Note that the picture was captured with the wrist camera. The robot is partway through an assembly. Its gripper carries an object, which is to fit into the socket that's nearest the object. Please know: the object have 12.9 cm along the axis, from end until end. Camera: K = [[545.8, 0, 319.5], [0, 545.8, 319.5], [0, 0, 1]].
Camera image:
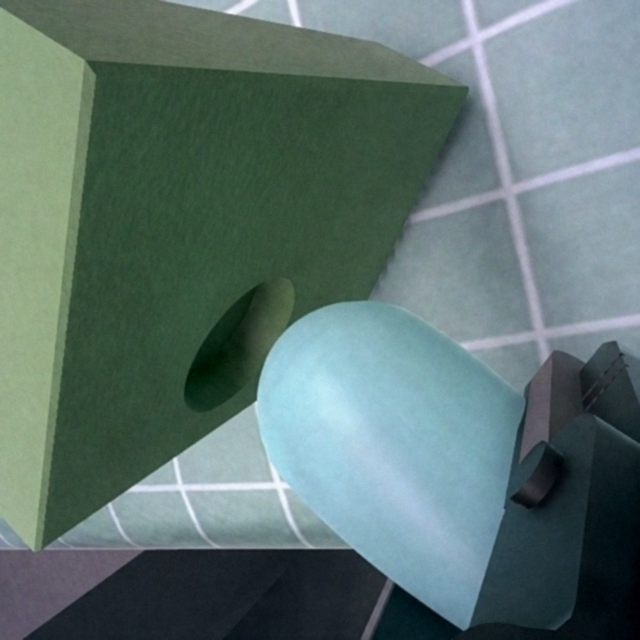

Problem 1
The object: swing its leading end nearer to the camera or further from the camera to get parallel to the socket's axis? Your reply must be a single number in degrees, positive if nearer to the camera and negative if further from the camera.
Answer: 1

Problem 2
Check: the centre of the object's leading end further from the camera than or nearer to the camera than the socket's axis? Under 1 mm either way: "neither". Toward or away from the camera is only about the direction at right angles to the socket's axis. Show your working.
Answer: Leading end at x=284, y=340, socket at x=243, y=346
Gap along the axis ≈ 13.0 mm
Pushed straight in, it lands at x=226, y=297
Its miss has a component of 43.6 px nearer to the camera
Scale that way ≈ 2.28 px/mm
Offset = 43.6 / 2.28 = 19.1 mm
=> nearer

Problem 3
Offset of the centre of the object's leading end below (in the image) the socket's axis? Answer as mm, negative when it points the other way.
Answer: -5.2

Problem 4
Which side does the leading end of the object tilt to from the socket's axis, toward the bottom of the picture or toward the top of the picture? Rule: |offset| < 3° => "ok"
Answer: up
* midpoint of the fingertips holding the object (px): x=533, y=510
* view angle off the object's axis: 69°
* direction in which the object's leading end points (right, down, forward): [-0.73, -0.59, 0.33]
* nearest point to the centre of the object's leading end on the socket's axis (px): x=292, y=384
